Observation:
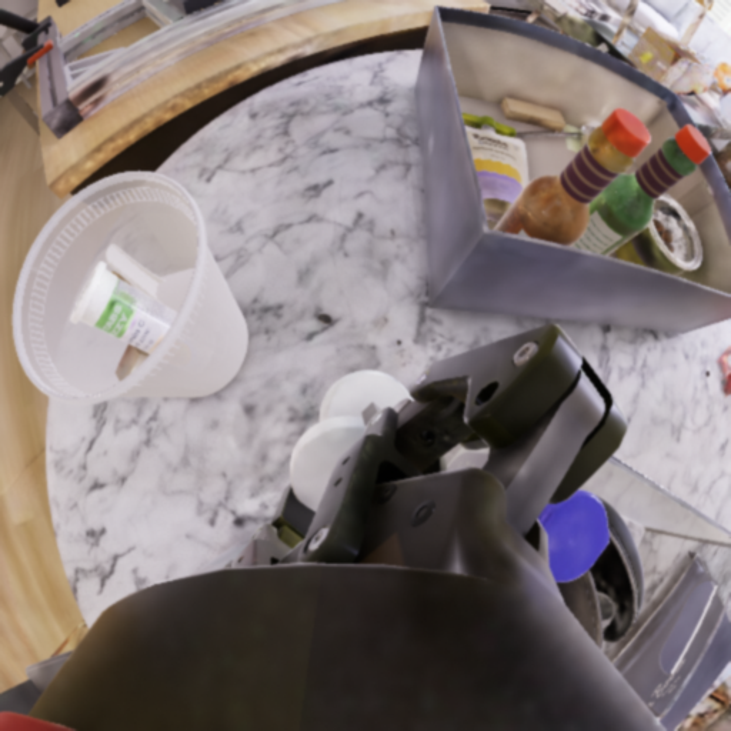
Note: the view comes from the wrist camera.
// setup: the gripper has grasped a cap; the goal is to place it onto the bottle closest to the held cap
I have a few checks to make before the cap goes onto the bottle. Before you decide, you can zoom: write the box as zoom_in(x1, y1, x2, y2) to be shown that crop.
zoom_in(160, 310, 470, 620)
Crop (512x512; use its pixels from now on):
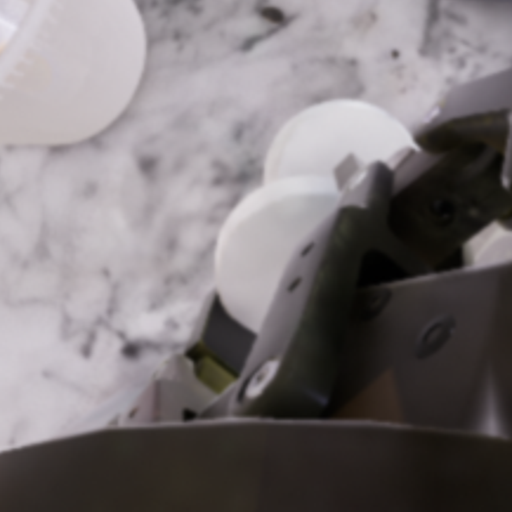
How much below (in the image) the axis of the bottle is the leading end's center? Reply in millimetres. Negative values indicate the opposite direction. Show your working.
Leading end at (304, 256), bottle at (350, 177)
Gap along the axis ≈ 10.3 mm
Pushed straight on, it lands at (304, 252)
Its miss has a component of 75.2 px toward the bottom of the picture
Scale that way ≈ 3.54 px/mm
Offset = 75.2 / 3.54 = 21.2 mm
Answer: 21.2
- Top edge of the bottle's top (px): (350, 105)
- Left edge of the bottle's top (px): (278, 177)
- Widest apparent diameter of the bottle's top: 144 px
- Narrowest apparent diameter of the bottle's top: 140 px
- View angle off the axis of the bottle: 5°
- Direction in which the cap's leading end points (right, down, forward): [-0.19, -0.24, 0.95]
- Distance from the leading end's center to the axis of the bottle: 24.9 mm
